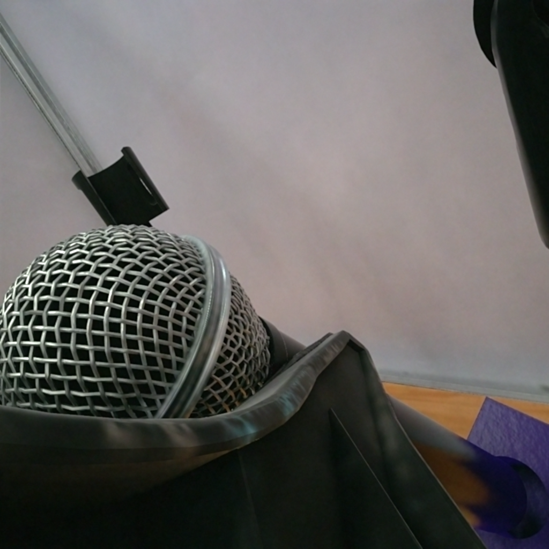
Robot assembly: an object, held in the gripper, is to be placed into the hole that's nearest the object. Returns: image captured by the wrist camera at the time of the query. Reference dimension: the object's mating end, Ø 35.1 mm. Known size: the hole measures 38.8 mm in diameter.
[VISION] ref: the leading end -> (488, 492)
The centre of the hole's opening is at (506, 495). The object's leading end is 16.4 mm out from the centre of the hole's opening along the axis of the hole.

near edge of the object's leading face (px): (527, 506)
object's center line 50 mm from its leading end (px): (447, 475)
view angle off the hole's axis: 15°
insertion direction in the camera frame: [0.65, 0.44, 0.62]
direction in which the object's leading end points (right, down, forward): [0.67, 0.46, 0.58]
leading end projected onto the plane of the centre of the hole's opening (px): (499, 496)
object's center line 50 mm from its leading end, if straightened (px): (451, 479)

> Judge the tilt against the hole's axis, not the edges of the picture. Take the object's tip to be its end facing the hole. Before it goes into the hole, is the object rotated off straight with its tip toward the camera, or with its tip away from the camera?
It's rotated with its tip toward the camera.

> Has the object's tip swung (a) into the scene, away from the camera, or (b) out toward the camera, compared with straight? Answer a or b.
b

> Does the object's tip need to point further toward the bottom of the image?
No

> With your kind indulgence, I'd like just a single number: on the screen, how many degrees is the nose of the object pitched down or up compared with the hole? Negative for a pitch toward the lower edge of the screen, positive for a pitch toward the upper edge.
-2°

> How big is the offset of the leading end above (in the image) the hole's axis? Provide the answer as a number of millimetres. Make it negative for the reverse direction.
-1.5

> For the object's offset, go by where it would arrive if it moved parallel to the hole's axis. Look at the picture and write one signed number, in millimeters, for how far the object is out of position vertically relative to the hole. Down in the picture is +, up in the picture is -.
+1.5 mm

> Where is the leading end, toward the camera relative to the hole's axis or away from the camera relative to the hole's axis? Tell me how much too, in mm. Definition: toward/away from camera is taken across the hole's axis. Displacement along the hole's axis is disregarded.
away, 3.3 mm

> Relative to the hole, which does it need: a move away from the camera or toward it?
toward
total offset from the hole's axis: 3.6 mm
